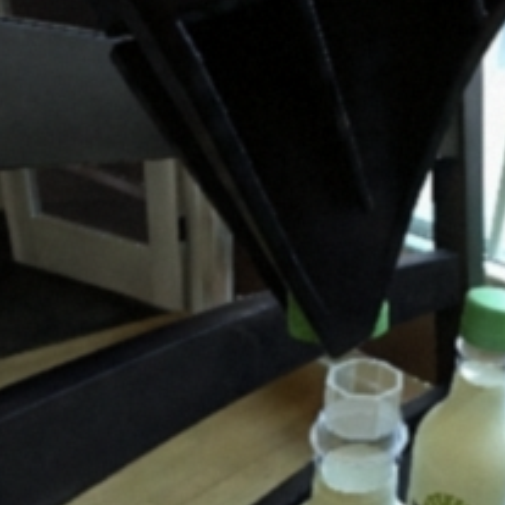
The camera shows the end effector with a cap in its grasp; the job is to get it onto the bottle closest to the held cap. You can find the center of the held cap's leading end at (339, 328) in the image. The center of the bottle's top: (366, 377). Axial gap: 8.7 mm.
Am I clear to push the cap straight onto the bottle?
Not yet. Swing the cap's top 6° right and 9° to the near side, pivoting on its lower end. Move the cap 7.9 mm right and 10.9 mm to the near side. Then guide it straight on.
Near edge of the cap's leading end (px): (336, 344)
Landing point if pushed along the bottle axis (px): (337, 355)
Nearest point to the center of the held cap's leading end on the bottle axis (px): (368, 349)
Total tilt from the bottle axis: 11°
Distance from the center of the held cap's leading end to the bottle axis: 13.4 mm
